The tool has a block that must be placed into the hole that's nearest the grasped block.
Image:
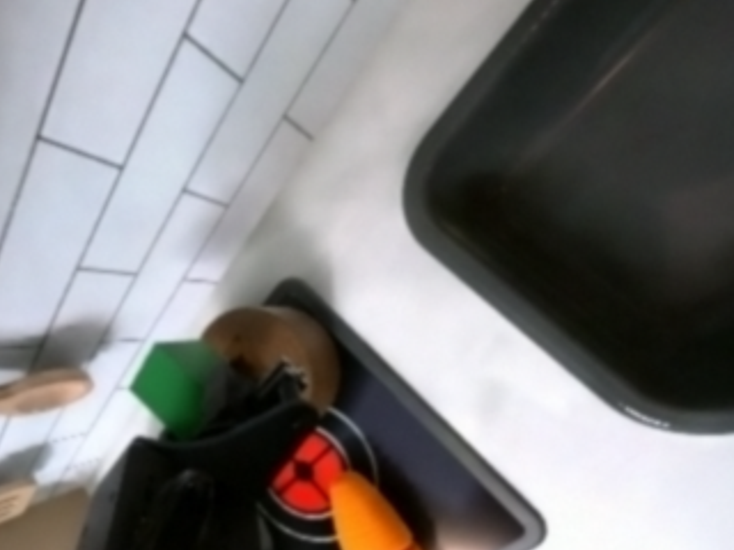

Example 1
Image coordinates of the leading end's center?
[214, 384]
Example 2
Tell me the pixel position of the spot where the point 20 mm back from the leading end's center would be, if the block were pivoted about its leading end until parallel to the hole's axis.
[188, 390]
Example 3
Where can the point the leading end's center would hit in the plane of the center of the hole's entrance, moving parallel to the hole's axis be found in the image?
[244, 377]
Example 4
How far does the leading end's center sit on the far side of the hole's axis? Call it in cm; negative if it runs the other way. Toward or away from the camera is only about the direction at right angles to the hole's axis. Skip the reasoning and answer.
0.04
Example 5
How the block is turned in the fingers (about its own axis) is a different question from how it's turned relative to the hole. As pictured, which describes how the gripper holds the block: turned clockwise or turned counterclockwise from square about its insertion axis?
It's held turned counterclockwise from square.
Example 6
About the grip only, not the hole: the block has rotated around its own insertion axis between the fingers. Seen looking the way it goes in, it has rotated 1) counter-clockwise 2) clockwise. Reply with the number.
1
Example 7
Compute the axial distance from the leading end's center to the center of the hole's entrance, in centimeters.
2.74
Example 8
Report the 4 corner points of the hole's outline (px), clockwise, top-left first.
[237, 333], [286, 389], [254, 423], [209, 369]
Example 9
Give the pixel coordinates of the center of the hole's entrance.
[245, 379]
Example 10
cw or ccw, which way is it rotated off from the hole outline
ccw
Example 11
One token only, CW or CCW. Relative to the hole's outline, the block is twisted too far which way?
CCW
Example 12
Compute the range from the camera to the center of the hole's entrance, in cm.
23.4 cm
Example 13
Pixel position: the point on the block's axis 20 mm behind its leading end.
[192, 389]
